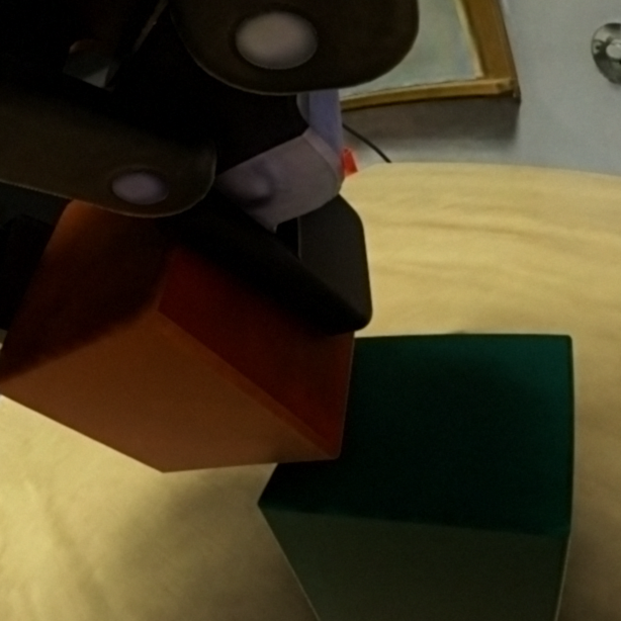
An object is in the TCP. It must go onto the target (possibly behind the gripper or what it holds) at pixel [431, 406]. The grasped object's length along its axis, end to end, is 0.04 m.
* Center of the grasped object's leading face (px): (259, 369)
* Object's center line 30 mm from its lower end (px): (141, 276)
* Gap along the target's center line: 10.9 mm
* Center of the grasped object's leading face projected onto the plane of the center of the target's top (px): (279, 414)
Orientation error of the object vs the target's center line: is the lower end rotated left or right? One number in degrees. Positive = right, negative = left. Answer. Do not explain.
+17
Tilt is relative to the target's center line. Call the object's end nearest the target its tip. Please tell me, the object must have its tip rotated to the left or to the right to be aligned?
To the left.
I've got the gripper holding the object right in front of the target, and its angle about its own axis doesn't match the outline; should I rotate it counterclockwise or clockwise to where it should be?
Rotate it 2° clockwise.
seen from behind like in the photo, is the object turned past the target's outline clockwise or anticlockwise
anticlockwise
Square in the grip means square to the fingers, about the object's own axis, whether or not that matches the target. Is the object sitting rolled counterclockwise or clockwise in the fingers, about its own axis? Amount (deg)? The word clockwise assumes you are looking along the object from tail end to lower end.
0 deg
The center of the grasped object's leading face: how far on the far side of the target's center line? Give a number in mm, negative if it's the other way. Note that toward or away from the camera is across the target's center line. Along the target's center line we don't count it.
+11.8
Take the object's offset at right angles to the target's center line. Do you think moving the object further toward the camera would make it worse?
No
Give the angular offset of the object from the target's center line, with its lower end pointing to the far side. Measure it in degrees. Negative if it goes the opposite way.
+18
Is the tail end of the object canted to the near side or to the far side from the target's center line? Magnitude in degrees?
Near side, 18 deg
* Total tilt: 25 deg
